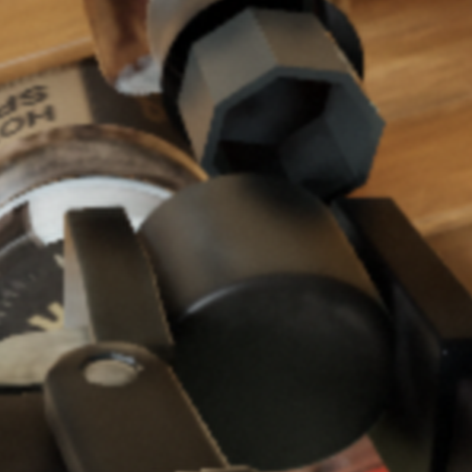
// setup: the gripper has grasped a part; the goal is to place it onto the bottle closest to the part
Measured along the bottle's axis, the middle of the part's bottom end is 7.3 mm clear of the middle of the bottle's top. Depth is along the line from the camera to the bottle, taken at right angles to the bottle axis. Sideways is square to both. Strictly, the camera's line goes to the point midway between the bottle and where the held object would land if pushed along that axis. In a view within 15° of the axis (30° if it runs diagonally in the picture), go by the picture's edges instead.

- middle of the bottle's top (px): (292, 145)
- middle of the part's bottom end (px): (233, 267)
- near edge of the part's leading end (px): (196, 182)
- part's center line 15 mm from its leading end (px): (262, 348)
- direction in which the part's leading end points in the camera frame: [-0.02, -0.49, 0.87]
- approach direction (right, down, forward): [-0.01, -0.48, 0.88]
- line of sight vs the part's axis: 38°
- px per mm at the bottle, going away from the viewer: 7.2
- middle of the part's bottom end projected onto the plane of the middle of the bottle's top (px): (220, 232)
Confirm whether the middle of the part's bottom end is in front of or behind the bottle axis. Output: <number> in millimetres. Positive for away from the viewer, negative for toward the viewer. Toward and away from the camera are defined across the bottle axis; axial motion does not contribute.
8.2
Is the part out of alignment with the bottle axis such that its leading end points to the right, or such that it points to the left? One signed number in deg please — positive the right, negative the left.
-1
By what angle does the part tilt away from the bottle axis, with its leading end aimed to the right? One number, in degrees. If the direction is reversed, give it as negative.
-1
